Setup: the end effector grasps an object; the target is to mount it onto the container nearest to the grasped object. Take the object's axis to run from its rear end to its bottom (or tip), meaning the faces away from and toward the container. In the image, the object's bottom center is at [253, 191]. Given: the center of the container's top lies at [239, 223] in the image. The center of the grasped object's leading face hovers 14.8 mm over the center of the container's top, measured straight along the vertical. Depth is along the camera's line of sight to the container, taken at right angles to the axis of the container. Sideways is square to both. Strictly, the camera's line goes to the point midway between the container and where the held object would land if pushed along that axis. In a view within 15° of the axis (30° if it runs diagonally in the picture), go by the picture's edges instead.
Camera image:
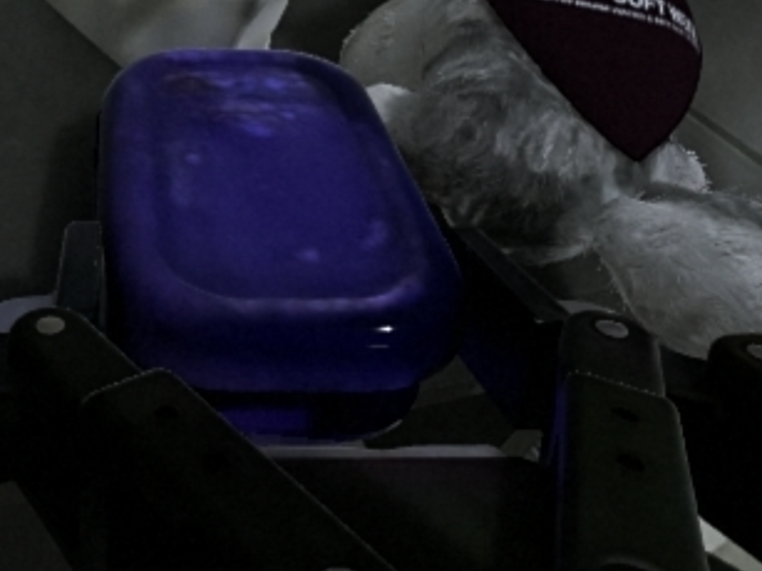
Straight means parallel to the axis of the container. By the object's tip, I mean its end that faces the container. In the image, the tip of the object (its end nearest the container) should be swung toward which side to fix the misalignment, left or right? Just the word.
left
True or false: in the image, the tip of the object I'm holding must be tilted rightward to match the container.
False
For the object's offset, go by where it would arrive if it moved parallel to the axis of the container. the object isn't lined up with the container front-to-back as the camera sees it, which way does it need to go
back, away from the camera
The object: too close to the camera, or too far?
Too close
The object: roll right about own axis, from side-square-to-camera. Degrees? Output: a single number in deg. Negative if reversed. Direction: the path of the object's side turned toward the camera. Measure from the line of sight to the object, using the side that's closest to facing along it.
13
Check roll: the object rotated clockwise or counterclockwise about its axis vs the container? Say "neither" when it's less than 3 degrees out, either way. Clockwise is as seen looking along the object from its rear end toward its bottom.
neither
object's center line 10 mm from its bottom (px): [258, 156]
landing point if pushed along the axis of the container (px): [235, 236]
